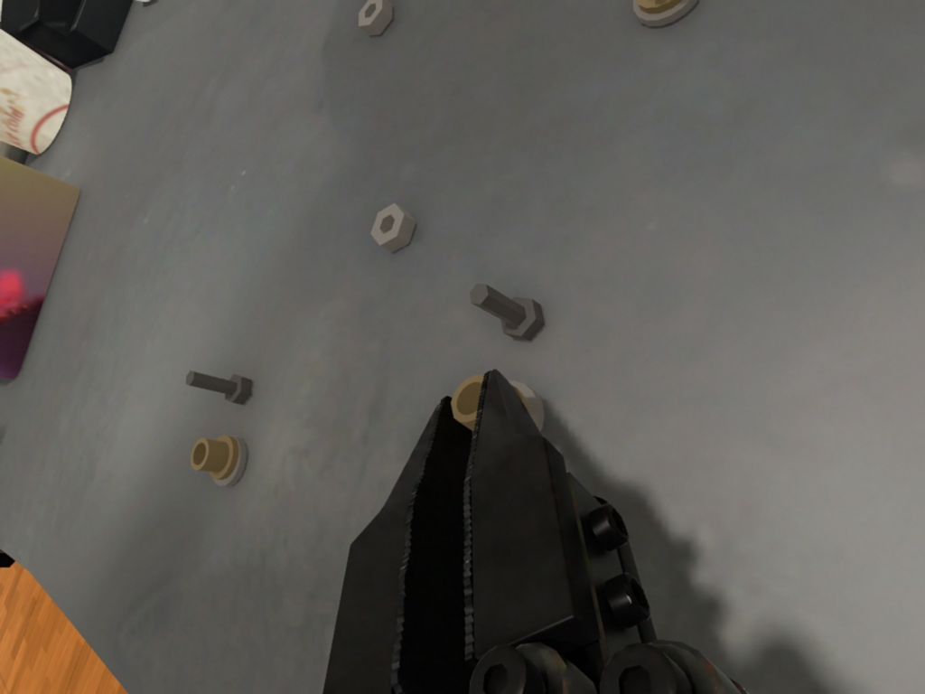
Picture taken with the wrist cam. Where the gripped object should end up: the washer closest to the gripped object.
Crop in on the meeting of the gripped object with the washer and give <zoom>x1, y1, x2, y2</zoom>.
<zoom>460, 340, 640, 520</zoom>
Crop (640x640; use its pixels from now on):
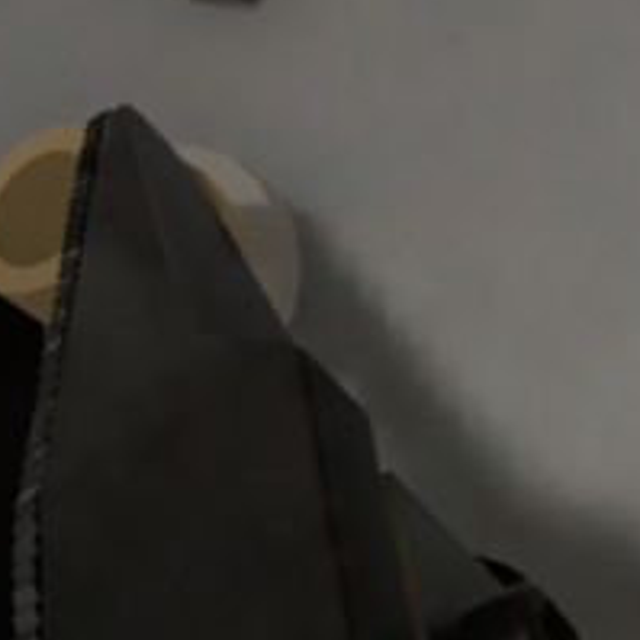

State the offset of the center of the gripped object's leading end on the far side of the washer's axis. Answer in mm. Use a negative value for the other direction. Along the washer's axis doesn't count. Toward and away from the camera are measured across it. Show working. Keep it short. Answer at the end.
Leading end at (137, 279), washer at (170, 272)
Gap along the axis ≈ 11.0 mm
Pushed straight on, it lands at (239, 311)
Its miss has a component of 77.1 px nearer to the camera
Scale that way ≈ 13.89 px/mm
Offset = 77.1 / 13.89 = 5.6 mm
Answer: -5.6

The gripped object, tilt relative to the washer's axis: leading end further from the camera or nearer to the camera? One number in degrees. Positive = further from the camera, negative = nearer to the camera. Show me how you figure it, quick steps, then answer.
Leading end at (137, 279)
10 mm back along its center line: (28, 200)
If it were straight, that would be at (31, 245)
The difference has a component of 20.4 px further from the camera
At about 14.93 px/mm, that's 20.4 / 14.93 = 1.4 mm
Its tail end leans asin(1.4 / 10) = 8° that way, so its leading end points nearer to the camera
Answer: -8

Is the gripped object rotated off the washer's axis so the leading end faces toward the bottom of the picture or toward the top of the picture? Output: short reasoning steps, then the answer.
Leading end at (137, 279)
10 mm back along its center line: (28, 200)
If it were straight, that would be at (31, 245)
The difference has a component of 42.9 px toward the top of the picture
At about 19.1 px/mm, that's 42.9 / 19.1 = 2.2 mm
Its tail end leans asin(2.2 / 10) = 13° that way, so its leading end points toward the bottom of the picture
Answer: Down
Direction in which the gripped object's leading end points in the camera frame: [0.61, 0.49, 0.62]
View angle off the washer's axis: 34 deg
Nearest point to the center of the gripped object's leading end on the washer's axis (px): (66, 238)
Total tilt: 15 deg
